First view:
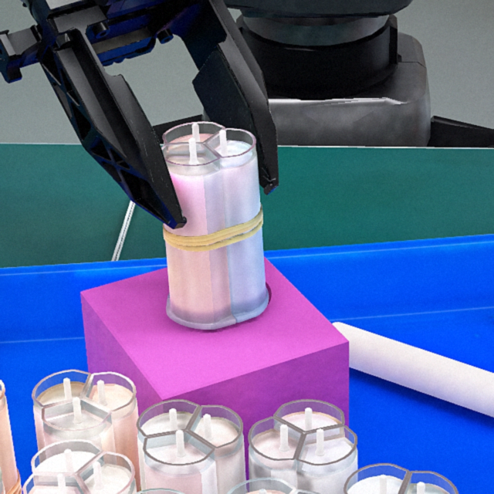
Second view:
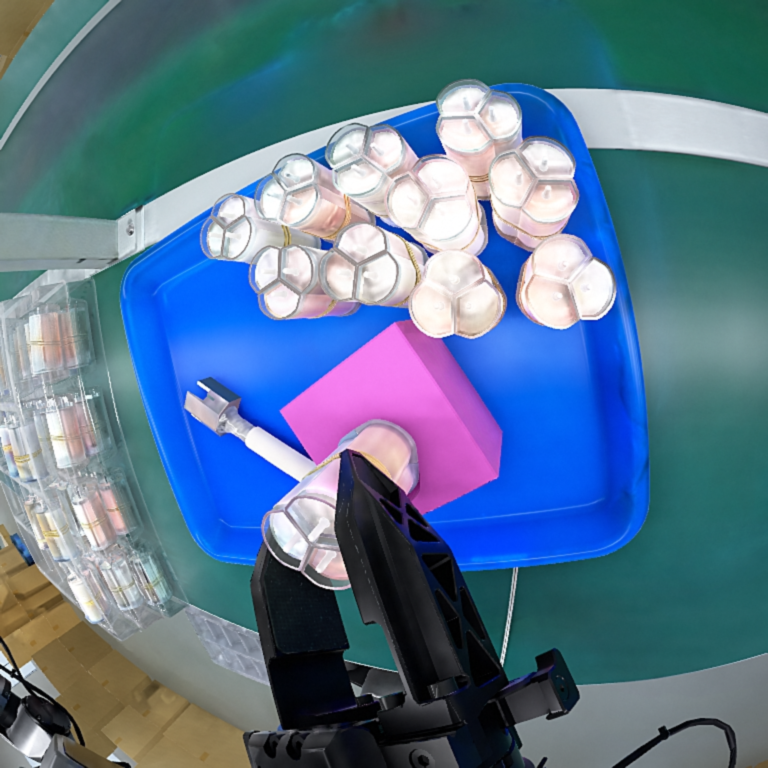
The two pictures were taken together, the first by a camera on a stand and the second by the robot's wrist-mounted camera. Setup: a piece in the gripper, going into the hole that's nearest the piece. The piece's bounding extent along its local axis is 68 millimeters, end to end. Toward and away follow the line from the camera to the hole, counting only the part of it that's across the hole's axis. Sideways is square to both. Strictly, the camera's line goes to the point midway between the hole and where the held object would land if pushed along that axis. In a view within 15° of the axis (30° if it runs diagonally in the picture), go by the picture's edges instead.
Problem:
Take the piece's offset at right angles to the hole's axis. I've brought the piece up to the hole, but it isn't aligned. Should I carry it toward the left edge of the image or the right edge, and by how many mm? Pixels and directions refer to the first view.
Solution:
The right edge, 0.9 mm
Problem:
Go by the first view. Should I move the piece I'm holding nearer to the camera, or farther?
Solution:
I should move it farther.
